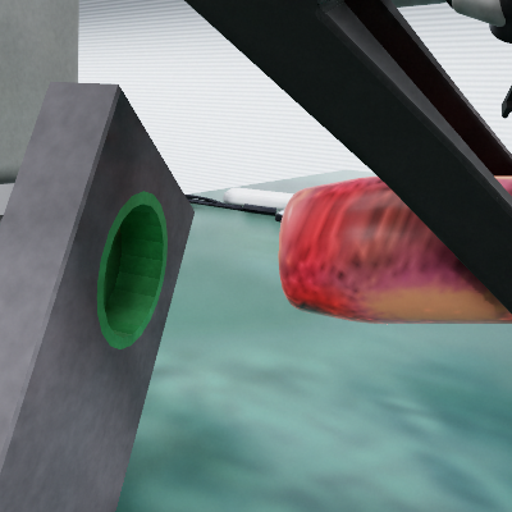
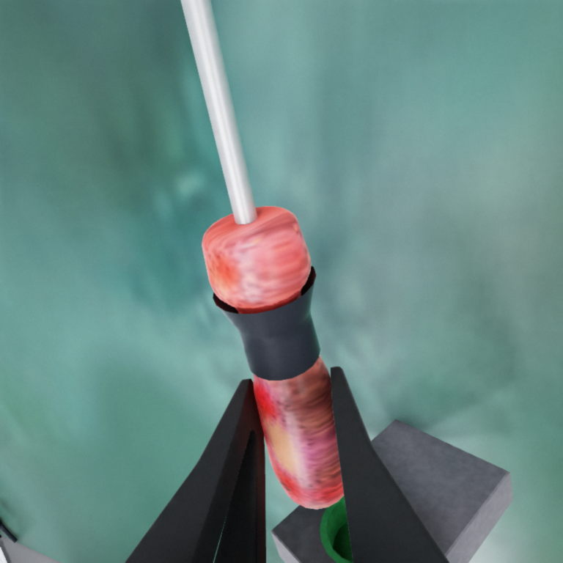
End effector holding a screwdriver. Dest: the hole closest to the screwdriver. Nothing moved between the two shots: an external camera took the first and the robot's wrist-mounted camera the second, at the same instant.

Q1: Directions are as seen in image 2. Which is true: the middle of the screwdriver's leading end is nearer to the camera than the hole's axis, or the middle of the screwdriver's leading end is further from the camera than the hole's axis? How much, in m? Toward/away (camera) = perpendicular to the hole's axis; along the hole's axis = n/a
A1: 0.0031 m nearer
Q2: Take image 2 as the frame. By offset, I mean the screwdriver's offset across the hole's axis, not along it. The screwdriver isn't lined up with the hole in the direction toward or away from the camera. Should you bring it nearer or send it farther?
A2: Farther
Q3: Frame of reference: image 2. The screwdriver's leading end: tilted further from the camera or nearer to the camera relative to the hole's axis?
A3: Further
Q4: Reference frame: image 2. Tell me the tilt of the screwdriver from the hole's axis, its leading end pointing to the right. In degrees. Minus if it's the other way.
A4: -1
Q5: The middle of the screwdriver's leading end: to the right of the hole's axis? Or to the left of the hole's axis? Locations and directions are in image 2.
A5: Left
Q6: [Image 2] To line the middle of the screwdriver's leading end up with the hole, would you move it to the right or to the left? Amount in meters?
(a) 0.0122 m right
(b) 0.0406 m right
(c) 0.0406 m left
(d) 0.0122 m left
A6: a
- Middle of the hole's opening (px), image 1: (137, 271)
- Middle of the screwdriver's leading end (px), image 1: (292, 250)
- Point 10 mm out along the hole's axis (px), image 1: (176, 278)
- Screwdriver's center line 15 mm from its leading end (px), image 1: (365, 250)
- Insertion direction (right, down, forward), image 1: [-0.91, -0.17, 0.37]
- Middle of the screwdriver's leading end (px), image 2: (317, 477)
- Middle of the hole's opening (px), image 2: (363, 525)
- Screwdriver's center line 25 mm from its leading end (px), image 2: (305, 434)
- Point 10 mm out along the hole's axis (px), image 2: (358, 507)
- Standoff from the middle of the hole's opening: 0.0331 m
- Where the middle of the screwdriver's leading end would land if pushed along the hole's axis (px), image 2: (337, 540)
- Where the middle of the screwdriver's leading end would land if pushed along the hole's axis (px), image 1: (155, 229)
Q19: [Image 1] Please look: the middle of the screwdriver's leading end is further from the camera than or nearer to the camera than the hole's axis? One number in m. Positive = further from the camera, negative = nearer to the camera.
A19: 0.0068
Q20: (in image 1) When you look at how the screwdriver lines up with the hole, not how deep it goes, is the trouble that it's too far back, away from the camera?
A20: Yes
